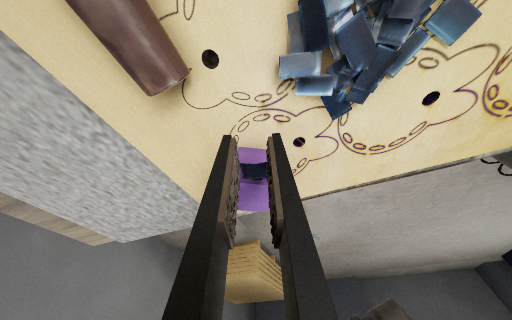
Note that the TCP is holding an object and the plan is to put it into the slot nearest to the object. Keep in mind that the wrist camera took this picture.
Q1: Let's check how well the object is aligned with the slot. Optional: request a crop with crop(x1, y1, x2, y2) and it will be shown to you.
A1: crop(200, 120, 300, 220)
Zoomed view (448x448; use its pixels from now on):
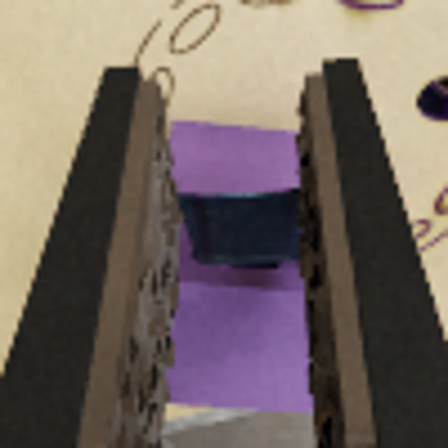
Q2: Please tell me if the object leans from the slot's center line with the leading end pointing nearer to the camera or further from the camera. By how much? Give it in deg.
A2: further, 24°
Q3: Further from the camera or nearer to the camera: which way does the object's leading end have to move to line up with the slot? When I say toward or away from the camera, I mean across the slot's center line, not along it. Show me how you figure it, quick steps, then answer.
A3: Leading end at (248, 260), slot at (245, 260)
Gap along the axis ≈ 5.2 mm
Pushed straight in, it lands at (243, 282)
Its miss has a component of 22.4 px nearer to the camera
Scale that way ≈ 4.69 px/mm
Offset = 22.4 / 4.69 = 4.8 mm
Answer: further
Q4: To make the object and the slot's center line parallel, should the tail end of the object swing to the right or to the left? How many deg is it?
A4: right, 7°
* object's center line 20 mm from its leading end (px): (239, 208)
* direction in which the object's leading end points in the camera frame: [0.05, 0.44, 0.90]
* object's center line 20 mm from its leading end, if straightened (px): (268, 162)
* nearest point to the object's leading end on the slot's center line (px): (250, 238)
